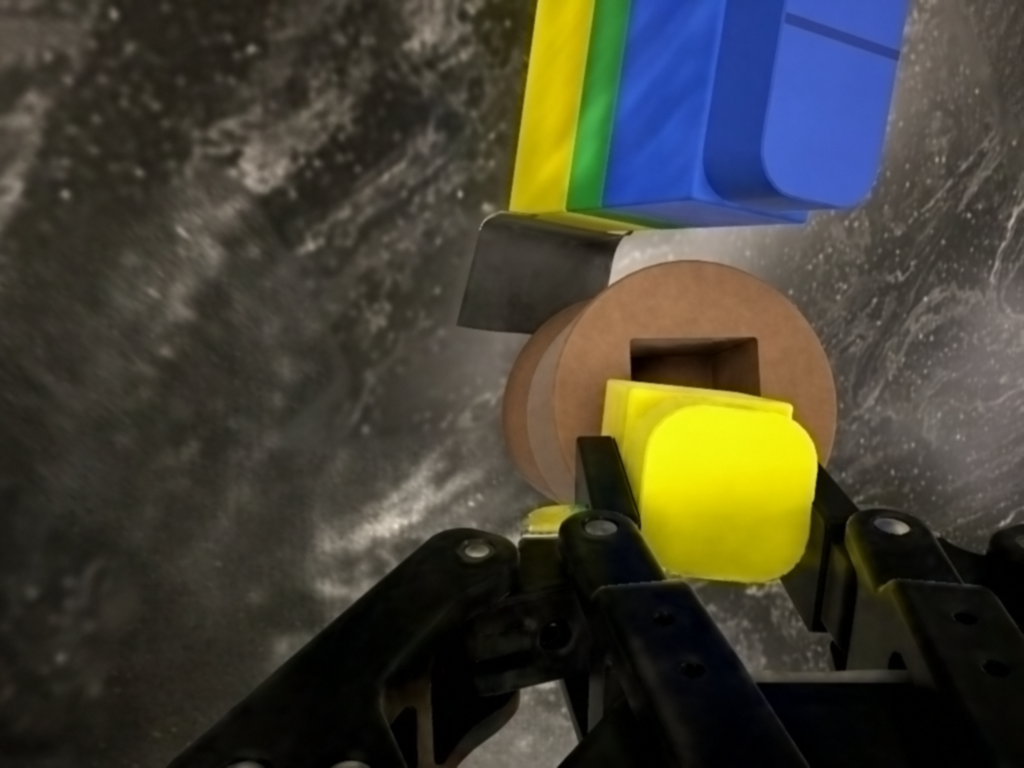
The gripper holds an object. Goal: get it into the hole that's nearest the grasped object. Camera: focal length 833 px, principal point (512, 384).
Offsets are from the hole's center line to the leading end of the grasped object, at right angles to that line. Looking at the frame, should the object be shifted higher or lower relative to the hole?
Higher
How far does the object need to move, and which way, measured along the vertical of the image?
9.9 mm toward the top
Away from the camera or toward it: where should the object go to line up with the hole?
Away from it
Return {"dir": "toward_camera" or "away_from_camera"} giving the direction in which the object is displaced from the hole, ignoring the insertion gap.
{"dir": "toward_camera"}
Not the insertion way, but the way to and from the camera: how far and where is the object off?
11.2 mm too close to the camera
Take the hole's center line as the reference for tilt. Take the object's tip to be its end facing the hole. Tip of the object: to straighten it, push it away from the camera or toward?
Toward
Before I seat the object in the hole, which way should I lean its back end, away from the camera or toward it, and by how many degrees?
Away from the camera, by 7 degrees.
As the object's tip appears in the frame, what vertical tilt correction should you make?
Tip tilted down
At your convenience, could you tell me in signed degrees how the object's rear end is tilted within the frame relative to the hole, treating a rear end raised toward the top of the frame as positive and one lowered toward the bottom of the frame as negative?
-8°
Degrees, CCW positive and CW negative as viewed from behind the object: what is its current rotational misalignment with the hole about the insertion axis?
-7°
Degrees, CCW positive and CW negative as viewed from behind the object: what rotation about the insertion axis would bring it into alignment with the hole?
7°
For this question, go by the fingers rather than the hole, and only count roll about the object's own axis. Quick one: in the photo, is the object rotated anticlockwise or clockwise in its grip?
It's rotated clockwise in its grip.
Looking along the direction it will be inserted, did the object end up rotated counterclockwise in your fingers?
No
